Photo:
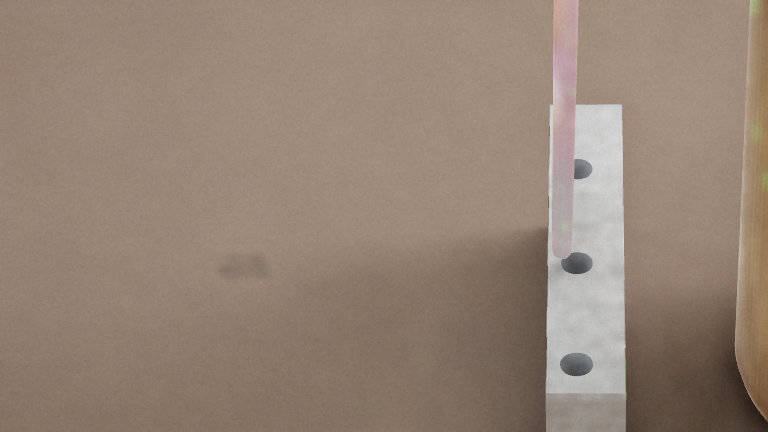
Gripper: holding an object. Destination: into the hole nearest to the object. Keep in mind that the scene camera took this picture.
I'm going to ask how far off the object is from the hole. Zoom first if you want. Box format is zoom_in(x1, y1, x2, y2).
zoom_in(480, 140, 640, 300)
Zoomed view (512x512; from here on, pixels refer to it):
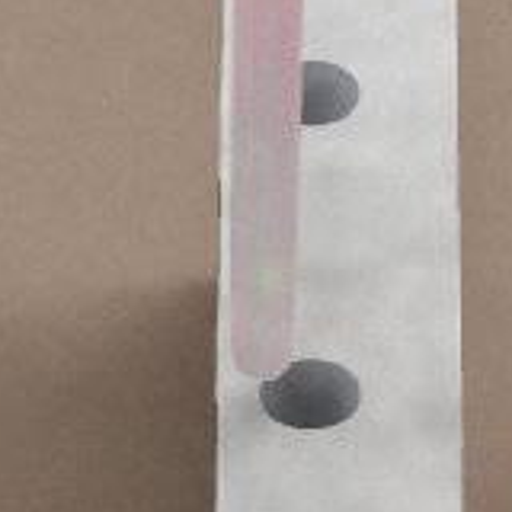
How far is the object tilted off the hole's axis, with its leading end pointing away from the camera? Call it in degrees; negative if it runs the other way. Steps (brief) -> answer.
If it were straight, the object would be seen about 47° from end-on
It's seen about 61° from end-on
Its top leans 61 - 47 = 14° away from the camera, so its leading end points toward the camera
Final answer: -14
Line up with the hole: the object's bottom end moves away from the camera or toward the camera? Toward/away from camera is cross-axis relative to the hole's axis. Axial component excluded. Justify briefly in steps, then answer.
Leading end at [261, 372], hole at [309, 394]
Gap along the axis ≈ 2.9 mm
Pushed straight in, it lands at [261, 401]
Its miss has a component of 7.3 px toward the camera
Scale that way ≈ 9.39 px/mm
Offset = 7.3 / 9.39 = 0.8 mm
Final answer: Away
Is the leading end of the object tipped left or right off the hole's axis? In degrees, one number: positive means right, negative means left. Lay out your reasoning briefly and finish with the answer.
Leading end at [261, 372]
20 mm back along its center line: [265, 131]
If it were straight, that would be at [260, 170]
The difference has a component of 5.4 px right
At about 13.93 px/mm, that's 5.4 / 13.93 = 0.4 mm
Its top leans asin(0.4 / 20) = 1° that way, so its leading end points left
Final answer: -1
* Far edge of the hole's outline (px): [309, 358]
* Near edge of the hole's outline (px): [310, 429]
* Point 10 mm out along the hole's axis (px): [309, 294]
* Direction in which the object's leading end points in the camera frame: [0.02, 0.88, 0.48]
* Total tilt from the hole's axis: 14°
